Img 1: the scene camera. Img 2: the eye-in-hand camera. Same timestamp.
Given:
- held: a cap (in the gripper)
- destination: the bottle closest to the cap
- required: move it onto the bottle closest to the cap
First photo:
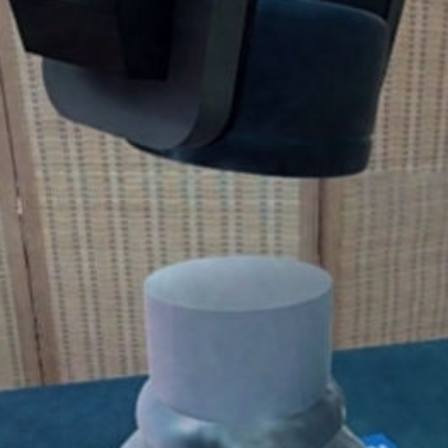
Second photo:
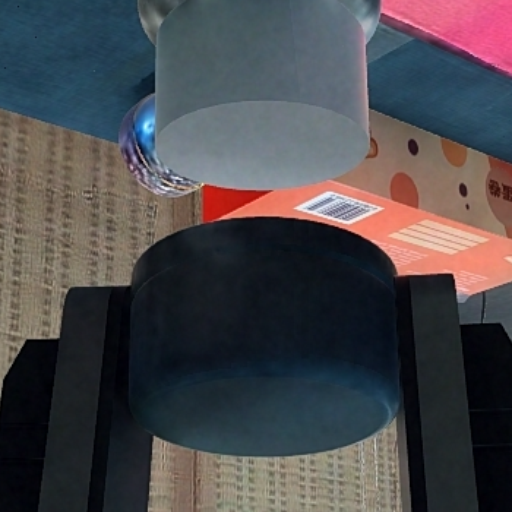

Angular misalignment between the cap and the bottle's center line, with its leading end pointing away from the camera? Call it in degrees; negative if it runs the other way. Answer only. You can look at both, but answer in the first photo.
5

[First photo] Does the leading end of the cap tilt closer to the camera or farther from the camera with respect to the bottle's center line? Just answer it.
farther

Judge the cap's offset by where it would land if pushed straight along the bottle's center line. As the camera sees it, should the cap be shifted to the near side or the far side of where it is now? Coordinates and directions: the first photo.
the far side

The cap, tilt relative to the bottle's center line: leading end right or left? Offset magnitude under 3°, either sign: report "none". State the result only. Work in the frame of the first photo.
left

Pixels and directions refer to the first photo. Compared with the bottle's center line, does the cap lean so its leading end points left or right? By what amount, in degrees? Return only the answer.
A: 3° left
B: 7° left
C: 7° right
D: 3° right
B
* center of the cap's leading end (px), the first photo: (246, 152)
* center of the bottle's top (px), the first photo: (237, 277)
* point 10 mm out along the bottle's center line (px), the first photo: (237, 208)
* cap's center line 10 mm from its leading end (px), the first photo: (256, 72)
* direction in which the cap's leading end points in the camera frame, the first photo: [-0.12, 0.93, 0.35]
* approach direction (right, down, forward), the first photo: [0.01, 0.96, 0.27]
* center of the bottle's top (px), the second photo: (262, 150)
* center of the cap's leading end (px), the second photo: (265, 280)
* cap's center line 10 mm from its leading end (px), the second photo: (265, 357)
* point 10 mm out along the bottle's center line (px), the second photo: (264, 225)
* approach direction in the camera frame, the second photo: [-0.03, -0.96, 0.28]
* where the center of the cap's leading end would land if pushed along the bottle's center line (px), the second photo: (263, 144)
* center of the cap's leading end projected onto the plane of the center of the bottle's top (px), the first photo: (247, 280)

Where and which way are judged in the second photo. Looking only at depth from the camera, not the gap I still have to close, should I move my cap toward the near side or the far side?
Toward the far side.
